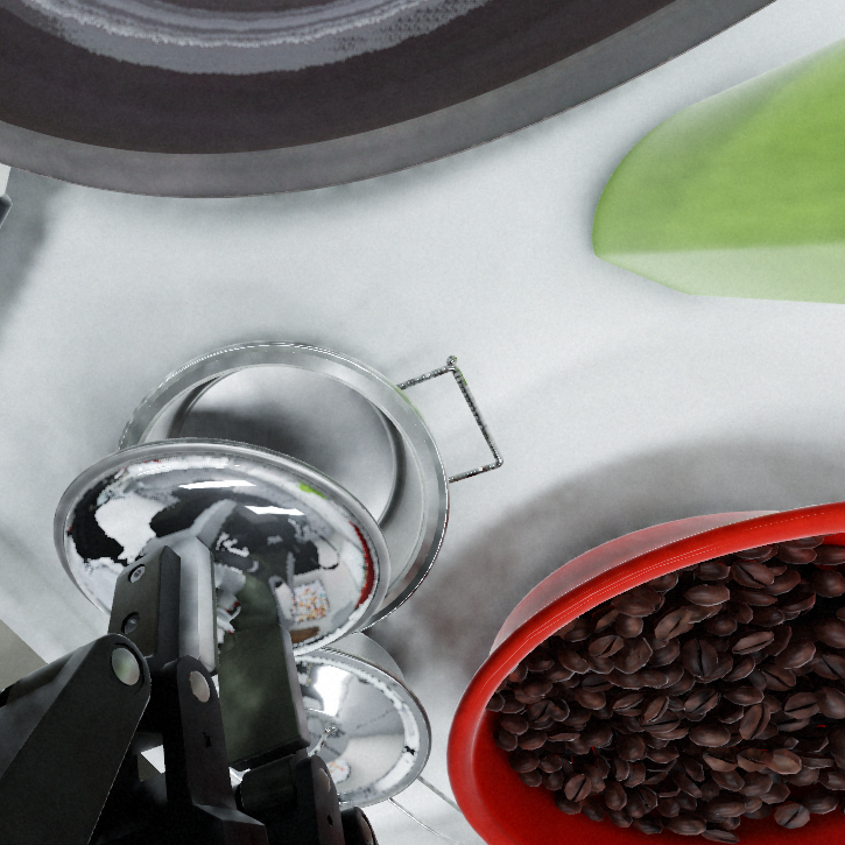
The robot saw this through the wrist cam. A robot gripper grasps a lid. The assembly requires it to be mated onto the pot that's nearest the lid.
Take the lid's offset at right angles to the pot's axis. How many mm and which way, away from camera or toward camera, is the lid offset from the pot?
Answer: 12.0 mm away from the camera.

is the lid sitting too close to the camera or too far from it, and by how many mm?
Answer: too far from the camera, 12.0 mm

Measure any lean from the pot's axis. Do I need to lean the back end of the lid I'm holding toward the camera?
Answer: Yes.

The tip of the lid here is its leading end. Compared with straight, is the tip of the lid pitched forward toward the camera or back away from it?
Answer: The tip is pitched forward toward the camera.

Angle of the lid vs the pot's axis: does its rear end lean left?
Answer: no

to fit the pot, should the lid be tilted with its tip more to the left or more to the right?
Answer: right

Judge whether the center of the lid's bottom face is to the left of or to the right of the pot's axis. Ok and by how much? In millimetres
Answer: 10.0 mm left
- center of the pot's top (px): (268, 519)
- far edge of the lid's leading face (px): (192, 646)
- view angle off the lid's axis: 53°
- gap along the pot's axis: 16.9 mm
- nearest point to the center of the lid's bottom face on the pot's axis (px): (261, 547)
